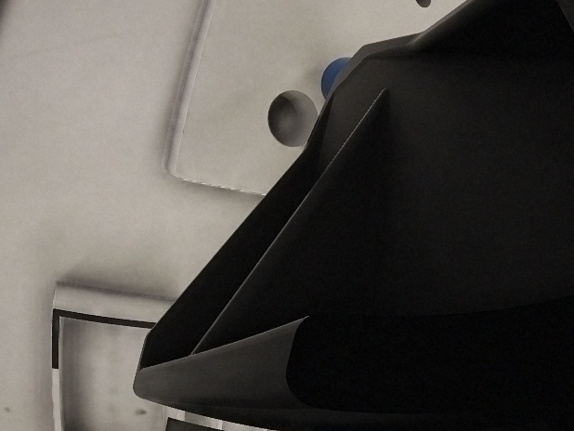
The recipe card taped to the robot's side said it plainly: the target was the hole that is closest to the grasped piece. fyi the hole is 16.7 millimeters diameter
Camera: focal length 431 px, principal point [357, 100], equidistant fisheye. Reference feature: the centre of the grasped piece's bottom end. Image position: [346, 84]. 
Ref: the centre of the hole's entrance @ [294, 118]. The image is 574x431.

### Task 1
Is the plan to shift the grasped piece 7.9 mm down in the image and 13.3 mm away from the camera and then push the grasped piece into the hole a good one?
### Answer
Not yet. That move goes the wrong way. Swing the grasped piece's tail end 8.4° up in the image and 16.4° away from the camera, pivoting on its leading end. Shift the grasped piece 7.9 mm down in the image and 13.3 mm toward the camera. Then guide it straight in.
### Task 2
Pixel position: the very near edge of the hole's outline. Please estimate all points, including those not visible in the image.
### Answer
[268, 122]
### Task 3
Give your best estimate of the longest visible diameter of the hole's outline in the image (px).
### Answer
56 px
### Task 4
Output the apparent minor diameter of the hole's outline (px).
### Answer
50 px
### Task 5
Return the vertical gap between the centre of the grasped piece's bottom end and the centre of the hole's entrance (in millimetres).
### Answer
10.6 mm
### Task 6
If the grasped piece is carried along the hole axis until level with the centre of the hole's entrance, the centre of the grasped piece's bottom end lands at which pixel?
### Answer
[327, 87]
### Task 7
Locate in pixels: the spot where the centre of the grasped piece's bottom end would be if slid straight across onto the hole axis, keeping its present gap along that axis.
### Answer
[311, 117]
